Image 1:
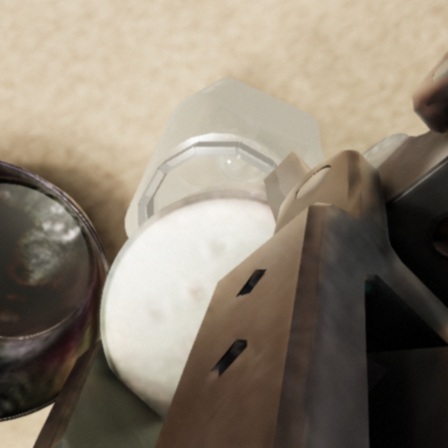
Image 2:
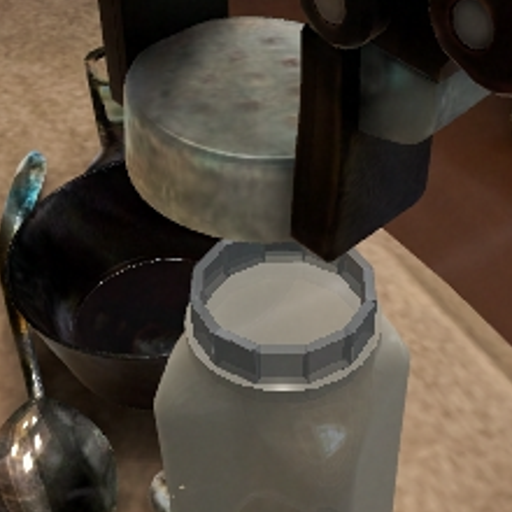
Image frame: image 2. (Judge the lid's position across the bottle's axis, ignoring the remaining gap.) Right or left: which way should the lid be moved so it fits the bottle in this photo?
right
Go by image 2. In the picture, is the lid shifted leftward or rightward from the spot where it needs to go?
It's shifted leftward.
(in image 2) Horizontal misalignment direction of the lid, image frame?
left
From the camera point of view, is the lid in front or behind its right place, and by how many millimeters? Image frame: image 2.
In front, 6 mm
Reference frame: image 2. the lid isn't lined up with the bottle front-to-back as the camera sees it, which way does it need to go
back, away from the camera
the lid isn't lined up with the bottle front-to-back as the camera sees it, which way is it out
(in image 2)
forward, toward the camera
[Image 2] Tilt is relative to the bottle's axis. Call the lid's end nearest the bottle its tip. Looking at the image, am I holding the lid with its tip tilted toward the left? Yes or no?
Yes
